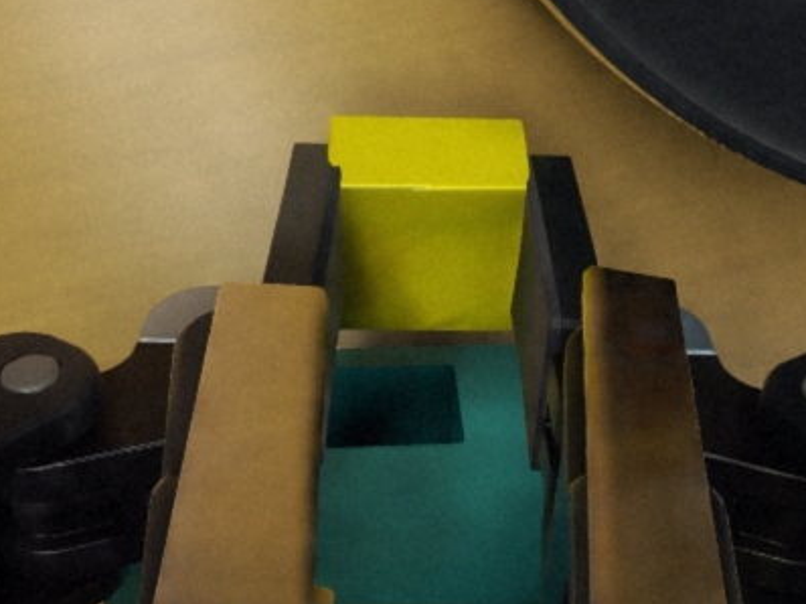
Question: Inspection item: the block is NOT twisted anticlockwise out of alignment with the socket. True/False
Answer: True
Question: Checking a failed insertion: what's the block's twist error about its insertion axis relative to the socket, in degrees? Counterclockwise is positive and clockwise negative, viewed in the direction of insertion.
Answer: -3°
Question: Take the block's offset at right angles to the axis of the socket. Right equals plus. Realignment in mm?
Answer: -7.0 mm
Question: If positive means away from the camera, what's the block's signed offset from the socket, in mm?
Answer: -3.5 mm
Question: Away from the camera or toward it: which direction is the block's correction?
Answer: Away from the camera.
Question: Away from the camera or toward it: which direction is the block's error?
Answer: Toward the camera.
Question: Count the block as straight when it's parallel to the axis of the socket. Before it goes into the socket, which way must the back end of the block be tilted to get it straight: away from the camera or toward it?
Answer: The back end must be tilted 4° away from the camera.
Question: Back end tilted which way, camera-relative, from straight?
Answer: Toward the camera.
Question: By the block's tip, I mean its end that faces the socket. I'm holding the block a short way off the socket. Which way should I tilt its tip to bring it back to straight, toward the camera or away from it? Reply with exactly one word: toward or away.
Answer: toward
